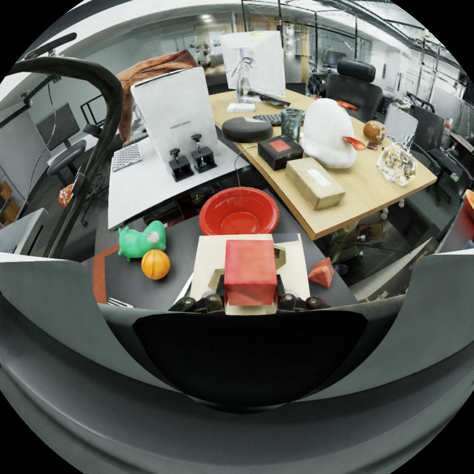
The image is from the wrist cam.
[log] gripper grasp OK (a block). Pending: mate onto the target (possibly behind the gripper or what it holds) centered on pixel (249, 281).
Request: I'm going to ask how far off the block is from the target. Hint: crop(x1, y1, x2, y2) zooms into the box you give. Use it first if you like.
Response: crop(70, 140, 350, 420)
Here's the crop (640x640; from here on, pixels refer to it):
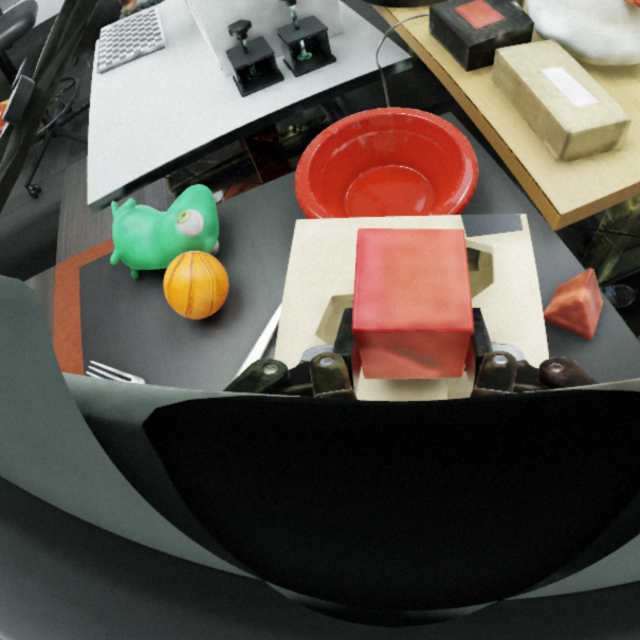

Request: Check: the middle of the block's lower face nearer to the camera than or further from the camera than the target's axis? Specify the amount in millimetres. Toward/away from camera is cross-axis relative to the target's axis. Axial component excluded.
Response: nearer, 11.2 mm

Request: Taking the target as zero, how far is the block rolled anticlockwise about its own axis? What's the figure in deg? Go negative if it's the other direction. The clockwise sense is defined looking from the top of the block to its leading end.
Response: 1
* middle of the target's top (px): (409, 323)
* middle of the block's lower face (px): (412, 332)
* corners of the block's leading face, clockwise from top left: (367, 291), (456, 288), (462, 377), (363, 380)
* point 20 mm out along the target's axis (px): (408, 307)
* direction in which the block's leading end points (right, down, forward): [0.09, 0.61, 0.79]
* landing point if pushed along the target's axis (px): (413, 343)
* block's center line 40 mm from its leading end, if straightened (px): (408, 295)
